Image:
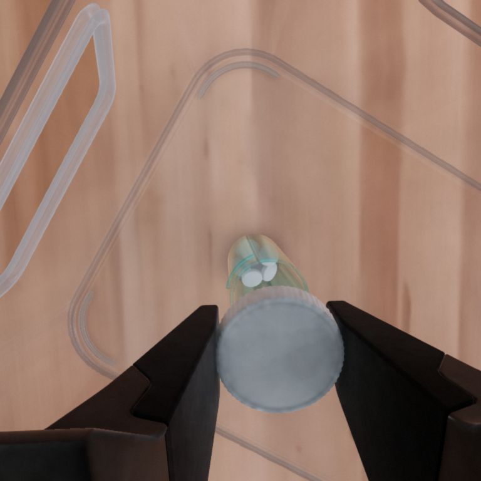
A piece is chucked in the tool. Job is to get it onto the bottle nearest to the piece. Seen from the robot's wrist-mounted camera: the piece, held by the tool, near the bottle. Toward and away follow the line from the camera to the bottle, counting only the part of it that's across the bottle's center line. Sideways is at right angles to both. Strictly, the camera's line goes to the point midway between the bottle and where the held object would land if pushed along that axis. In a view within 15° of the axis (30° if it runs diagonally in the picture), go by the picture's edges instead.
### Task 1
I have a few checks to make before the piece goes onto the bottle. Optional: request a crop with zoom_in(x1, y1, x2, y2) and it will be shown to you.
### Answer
zoom_in(100, 160, 340, 400)
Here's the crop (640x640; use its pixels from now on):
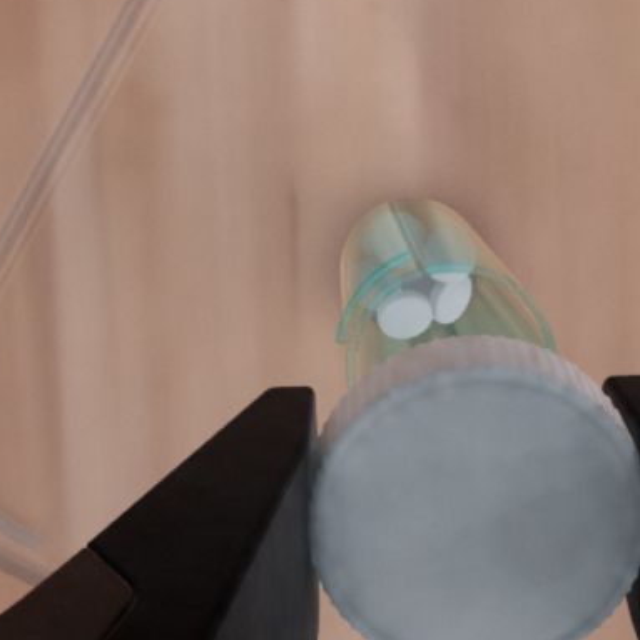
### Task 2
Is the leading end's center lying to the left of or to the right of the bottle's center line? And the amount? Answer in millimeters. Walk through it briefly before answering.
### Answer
Leading end at (471, 486), bottle at (452, 368)
Gap along the axis ≈ 32.4 mm
Pushed straight on, it lands at (434, 377)
Its miss has a component of 19.8 px to the left
Scale that way ≈ 9.38 px/mm
Offset = 19.8 / 9.38 = 2.1 mm
=> 2.1 mm left
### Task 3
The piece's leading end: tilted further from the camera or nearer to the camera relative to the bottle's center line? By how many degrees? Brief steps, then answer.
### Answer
If it were straight, the piece would be seen about 22° from end-on
It's seen about 28° from end-on
Its rear end leans 28 - 22 = 6° further from the camera, so its leading end points nearer to the camera
=> 6° nearer
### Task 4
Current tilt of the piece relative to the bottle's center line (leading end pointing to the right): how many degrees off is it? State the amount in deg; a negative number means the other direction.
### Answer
3
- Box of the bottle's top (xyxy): [346, 264, 558, 470]
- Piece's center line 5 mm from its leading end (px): (478, 517)
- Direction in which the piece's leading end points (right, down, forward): [-0.02, -0.26, 0.97]
